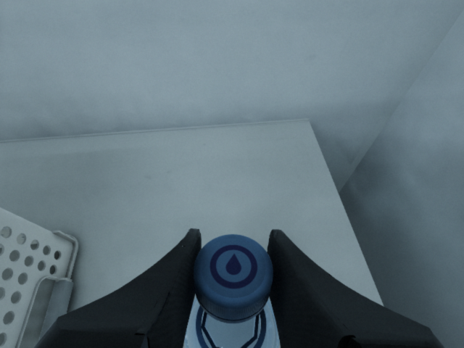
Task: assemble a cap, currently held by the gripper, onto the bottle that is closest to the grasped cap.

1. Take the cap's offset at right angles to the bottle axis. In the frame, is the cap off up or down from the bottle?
up
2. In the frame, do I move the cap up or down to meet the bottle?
down
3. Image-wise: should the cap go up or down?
Down
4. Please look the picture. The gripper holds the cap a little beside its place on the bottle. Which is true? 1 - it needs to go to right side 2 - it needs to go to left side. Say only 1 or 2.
2
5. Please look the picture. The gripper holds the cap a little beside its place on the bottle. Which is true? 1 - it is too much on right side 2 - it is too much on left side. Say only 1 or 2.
1
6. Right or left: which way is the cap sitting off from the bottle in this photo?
right
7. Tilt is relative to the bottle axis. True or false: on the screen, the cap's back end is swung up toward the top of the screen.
True
